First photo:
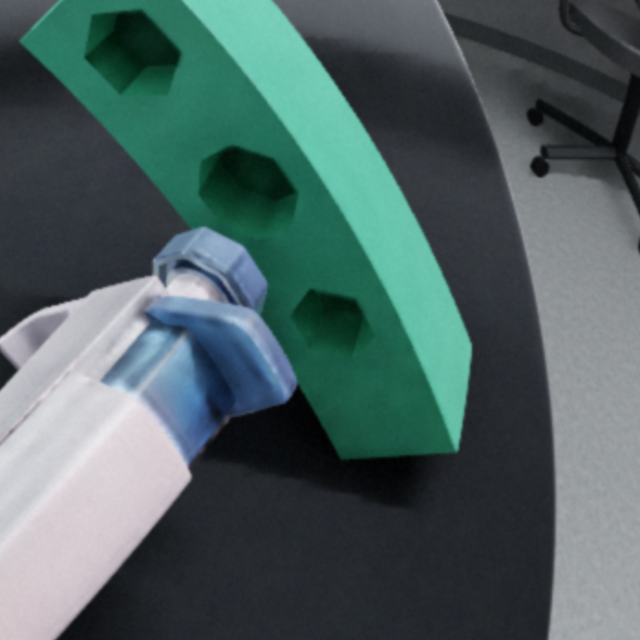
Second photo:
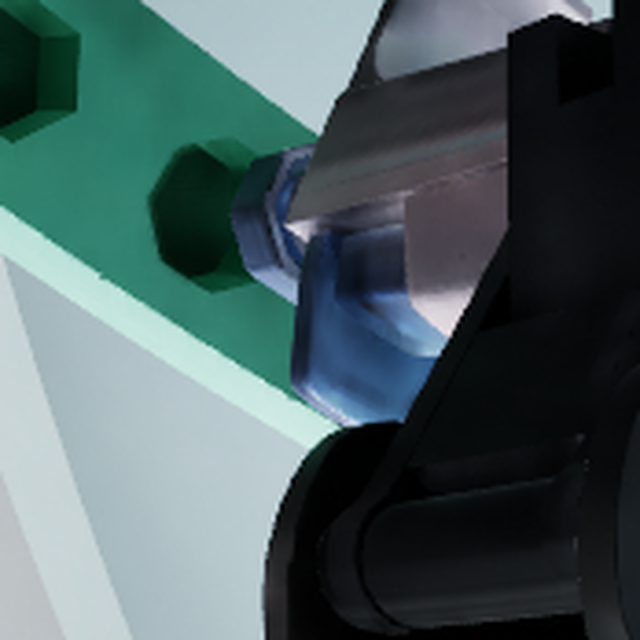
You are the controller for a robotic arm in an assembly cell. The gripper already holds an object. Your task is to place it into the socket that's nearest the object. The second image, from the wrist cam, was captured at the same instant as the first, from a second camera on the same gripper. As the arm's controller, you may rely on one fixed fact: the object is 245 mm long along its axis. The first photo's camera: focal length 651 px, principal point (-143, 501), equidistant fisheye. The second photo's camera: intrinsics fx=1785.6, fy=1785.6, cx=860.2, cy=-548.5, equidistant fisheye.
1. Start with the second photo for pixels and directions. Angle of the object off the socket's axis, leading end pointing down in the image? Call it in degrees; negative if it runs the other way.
9
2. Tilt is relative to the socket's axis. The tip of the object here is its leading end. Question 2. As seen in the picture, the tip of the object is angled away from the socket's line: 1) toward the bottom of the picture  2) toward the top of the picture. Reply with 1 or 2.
1
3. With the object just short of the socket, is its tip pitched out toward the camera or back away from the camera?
Out toward the camera
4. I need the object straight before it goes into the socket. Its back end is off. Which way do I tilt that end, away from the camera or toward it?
Toward the camera.
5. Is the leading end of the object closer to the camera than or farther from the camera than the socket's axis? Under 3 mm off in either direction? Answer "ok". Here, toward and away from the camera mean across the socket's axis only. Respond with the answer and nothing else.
ok
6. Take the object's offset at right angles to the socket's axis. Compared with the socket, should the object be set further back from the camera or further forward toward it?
Further back
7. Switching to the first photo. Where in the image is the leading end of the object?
(220, 271)
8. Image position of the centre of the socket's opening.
(246, 193)
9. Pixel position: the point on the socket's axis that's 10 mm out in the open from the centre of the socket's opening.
(232, 222)
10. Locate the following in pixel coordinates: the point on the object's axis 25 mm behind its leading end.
(136, 375)
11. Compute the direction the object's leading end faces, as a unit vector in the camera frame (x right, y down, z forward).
[0.69, -0.73, 0.03]
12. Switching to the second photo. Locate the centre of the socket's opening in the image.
(220, 214)
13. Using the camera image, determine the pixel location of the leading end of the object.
(294, 225)
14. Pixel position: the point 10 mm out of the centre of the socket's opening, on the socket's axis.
(255, 218)
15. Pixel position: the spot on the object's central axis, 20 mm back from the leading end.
(404, 205)
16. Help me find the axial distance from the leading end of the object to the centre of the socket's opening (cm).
2.35
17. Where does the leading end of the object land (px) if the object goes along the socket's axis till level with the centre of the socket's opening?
(207, 217)
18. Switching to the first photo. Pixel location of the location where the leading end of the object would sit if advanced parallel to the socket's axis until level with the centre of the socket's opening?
(256, 197)
